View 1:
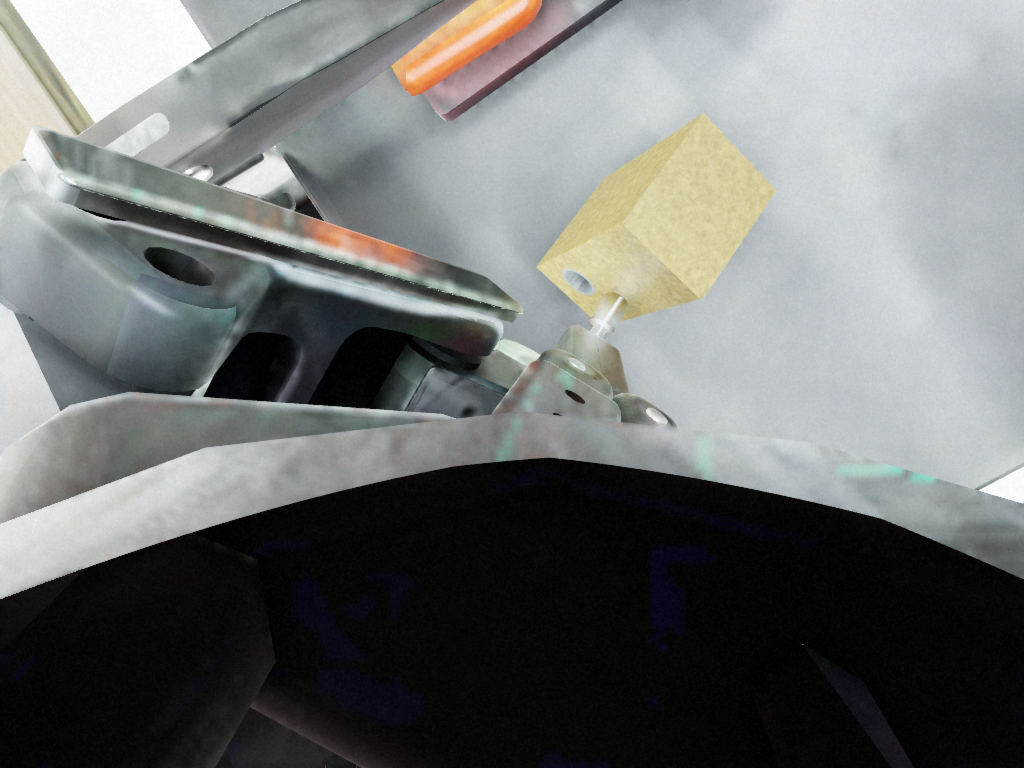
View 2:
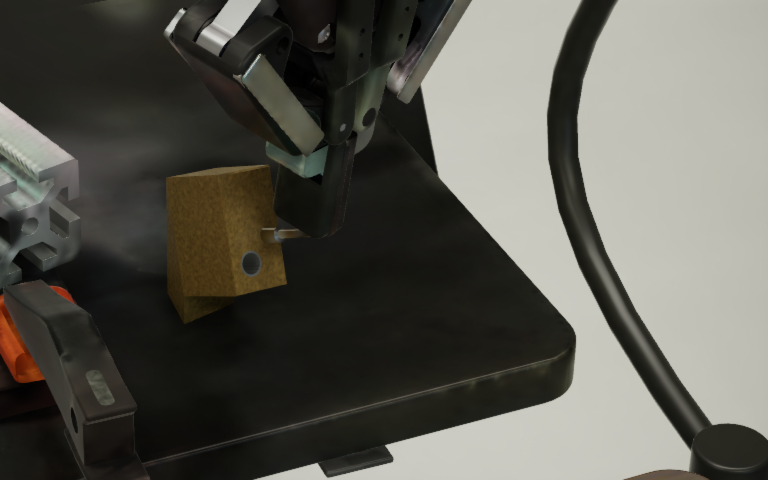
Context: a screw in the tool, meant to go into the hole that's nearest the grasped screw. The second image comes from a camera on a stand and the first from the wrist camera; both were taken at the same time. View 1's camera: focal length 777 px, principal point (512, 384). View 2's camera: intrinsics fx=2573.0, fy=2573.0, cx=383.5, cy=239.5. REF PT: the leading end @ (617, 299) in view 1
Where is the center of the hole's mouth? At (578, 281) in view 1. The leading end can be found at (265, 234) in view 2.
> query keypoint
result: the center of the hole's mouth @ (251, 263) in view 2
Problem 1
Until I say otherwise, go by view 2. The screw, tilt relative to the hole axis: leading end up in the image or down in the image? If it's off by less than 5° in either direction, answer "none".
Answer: none
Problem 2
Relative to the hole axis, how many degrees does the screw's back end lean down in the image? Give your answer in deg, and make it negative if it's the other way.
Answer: -0.9
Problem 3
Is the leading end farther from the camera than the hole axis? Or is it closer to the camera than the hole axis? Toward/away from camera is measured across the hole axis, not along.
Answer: farther
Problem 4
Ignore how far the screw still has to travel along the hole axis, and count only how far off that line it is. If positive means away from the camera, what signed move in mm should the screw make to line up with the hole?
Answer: -5.7 mm
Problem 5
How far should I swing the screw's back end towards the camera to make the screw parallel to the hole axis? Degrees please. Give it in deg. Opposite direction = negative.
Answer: 3.9
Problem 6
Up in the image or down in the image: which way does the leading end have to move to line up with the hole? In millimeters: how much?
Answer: 9.4 mm down
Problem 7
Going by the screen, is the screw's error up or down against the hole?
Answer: The error is up on the screen.
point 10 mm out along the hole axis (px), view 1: (553, 315)
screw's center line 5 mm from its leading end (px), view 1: (606, 318)
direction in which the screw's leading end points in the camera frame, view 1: [0.52, -0.81, 0.27]
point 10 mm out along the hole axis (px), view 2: (269, 263)
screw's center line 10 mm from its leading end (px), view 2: (286, 233)
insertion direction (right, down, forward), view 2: [-0.65, 0.01, 0.76]
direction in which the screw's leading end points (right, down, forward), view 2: [-0.70, 0.03, 0.72]
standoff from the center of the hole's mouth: 0.8 mm
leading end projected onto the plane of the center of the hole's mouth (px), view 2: (264, 234)
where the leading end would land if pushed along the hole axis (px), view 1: (619, 296)
